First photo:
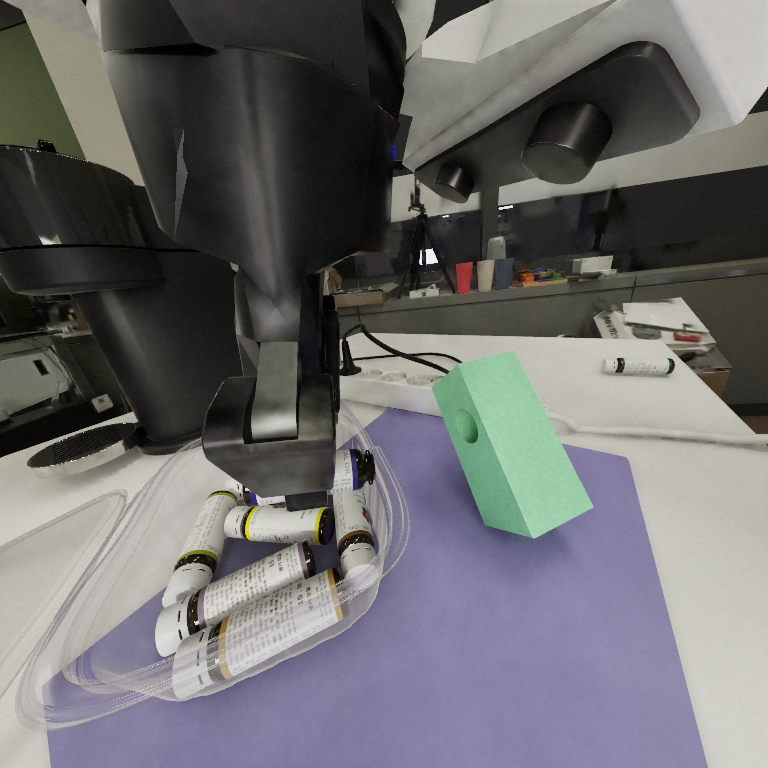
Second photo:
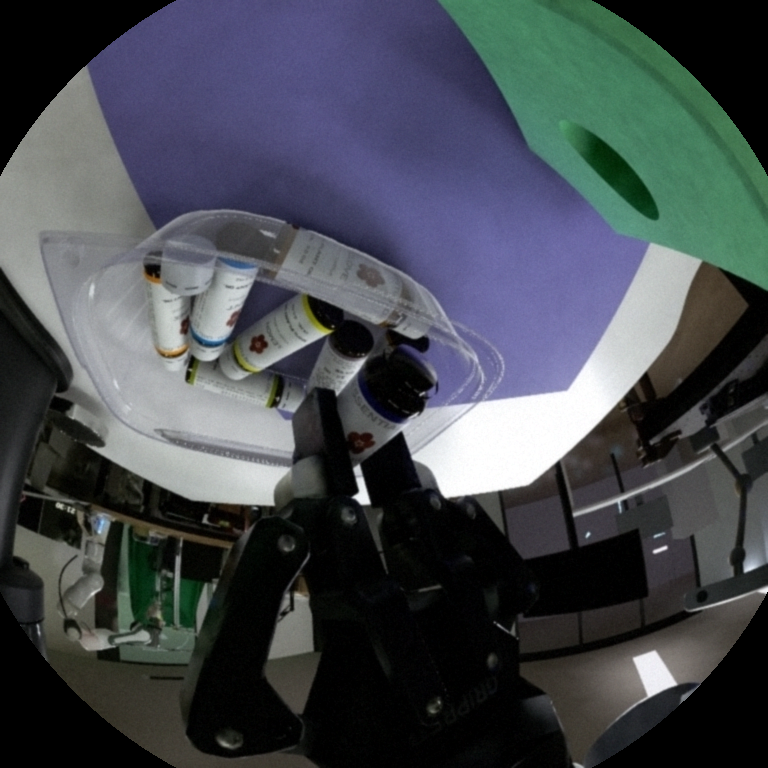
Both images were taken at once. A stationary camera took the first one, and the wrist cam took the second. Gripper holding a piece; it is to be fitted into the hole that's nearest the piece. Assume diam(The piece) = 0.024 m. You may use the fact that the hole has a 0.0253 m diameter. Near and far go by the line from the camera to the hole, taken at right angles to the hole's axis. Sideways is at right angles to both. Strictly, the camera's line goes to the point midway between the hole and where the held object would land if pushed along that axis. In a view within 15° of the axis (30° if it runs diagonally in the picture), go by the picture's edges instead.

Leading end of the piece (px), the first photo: (372, 466)
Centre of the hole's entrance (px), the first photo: (465, 425)
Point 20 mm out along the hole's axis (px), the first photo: (441, 433)
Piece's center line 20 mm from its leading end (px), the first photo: (340, 471)
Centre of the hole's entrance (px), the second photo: (610, 169)
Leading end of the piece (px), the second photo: (416, 364)
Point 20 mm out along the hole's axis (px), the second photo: (545, 234)
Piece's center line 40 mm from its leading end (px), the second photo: (348, 431)
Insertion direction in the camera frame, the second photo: [0.49, -0.51, -0.71]
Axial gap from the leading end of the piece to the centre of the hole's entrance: 71.5 mm
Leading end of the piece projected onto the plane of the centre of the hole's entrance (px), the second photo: (607, 175)
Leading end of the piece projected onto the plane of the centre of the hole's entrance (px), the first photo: (469, 433)

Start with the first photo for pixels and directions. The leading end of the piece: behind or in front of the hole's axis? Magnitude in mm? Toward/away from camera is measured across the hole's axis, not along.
In front, 0.5 mm

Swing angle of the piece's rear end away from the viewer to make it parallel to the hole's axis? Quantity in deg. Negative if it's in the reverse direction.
0

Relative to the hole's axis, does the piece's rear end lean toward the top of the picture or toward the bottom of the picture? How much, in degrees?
Up, 10°

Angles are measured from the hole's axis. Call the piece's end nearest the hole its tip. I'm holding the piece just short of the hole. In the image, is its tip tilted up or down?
Down

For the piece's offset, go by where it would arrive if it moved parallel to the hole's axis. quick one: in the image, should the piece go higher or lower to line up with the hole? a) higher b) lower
a
